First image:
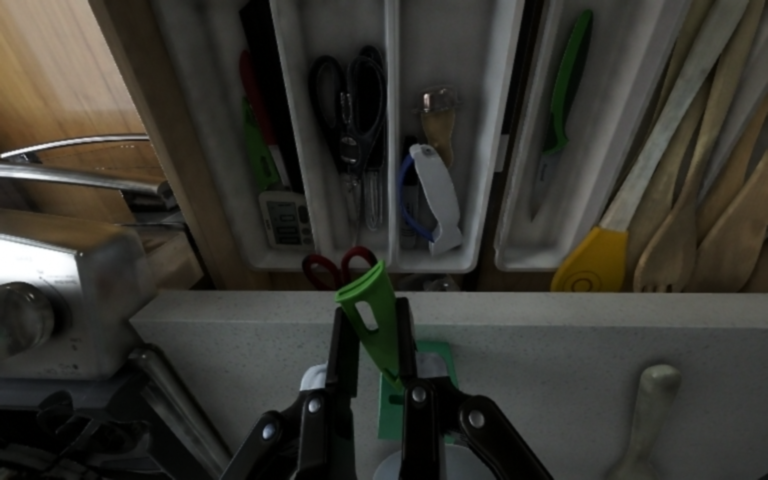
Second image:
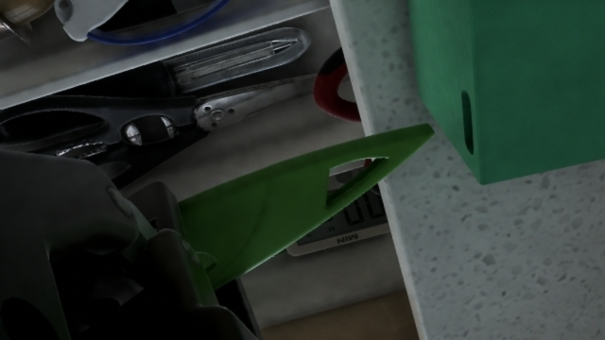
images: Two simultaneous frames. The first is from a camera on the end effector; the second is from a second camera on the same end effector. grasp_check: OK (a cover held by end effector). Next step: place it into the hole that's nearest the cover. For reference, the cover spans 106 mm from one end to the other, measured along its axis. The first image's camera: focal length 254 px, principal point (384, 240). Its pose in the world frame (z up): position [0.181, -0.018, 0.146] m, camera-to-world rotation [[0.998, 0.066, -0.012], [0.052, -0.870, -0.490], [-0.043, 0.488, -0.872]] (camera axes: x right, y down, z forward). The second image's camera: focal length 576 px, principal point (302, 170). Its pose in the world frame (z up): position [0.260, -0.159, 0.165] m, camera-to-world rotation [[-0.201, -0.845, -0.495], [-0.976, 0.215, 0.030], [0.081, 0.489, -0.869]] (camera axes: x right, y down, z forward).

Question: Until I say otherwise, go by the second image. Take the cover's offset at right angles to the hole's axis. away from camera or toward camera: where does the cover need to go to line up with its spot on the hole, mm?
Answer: toward camera, 2.6 mm
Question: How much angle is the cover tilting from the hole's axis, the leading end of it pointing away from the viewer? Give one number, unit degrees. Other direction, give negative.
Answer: -3
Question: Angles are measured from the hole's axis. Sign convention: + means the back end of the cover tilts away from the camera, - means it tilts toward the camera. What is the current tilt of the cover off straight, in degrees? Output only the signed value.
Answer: +3
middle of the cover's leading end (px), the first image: (399, 389)
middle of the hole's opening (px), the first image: (400, 399)
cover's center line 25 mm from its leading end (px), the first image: (393, 368)
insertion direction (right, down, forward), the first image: [-0.05, 0.87, 0.49]
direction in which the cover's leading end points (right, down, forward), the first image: [0.19, 0.83, 0.53]
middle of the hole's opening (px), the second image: (467, 122)
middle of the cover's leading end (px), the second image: (431, 128)
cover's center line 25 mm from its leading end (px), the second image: (334, 175)
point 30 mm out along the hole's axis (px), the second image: (337, 151)
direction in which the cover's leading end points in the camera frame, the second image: [0.89, -0.44, -0.09]
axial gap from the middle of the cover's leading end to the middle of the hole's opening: 7.6 mm
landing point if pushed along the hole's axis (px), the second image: (464, 121)
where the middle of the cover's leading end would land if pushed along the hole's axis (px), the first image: (398, 396)
